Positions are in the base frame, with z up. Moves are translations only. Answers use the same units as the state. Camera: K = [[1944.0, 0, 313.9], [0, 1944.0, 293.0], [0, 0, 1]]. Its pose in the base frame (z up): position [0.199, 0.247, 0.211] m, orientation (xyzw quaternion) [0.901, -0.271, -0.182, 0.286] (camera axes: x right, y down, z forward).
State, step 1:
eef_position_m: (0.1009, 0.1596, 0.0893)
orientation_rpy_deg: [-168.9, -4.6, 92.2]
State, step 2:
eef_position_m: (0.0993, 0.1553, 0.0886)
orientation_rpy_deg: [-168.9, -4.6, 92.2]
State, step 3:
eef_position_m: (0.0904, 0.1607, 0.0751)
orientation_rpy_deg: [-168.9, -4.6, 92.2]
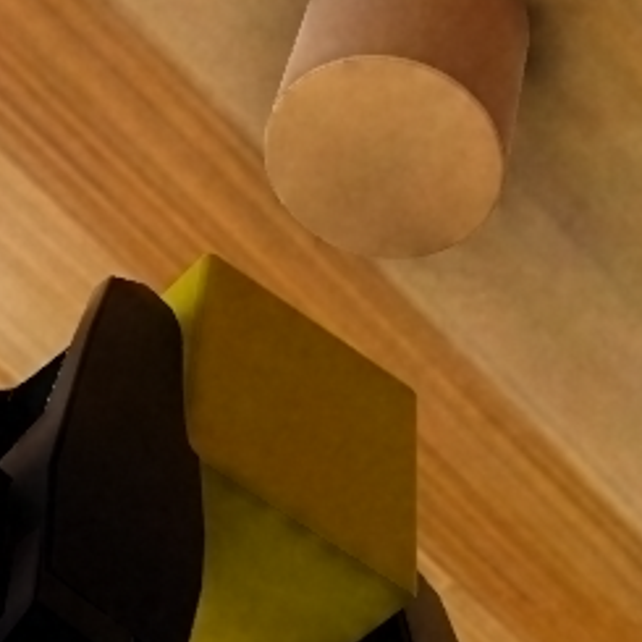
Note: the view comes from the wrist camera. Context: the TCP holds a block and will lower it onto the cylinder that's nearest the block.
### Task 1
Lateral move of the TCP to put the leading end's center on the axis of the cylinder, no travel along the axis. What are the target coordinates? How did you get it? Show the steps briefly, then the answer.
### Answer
Now at (0.0904, 0.1607, 0.0751)
Move by (0.0128, -0.0011, 0.0000)
x: 0.0904 + 0.0128 = 0.1032
y: 0.1607 - 0.0011 = 0.1596
z: 0.0751 + 0.0000 = 0.0751
Answer: (0.1032, 0.1596, 0.0751)

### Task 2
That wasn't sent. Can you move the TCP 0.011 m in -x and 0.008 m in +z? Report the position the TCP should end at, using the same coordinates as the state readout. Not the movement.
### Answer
(0.0794, 0.1607, 0.0831)

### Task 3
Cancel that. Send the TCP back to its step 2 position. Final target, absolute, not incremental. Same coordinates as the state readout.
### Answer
(0.0993, 0.1553, 0.0886)
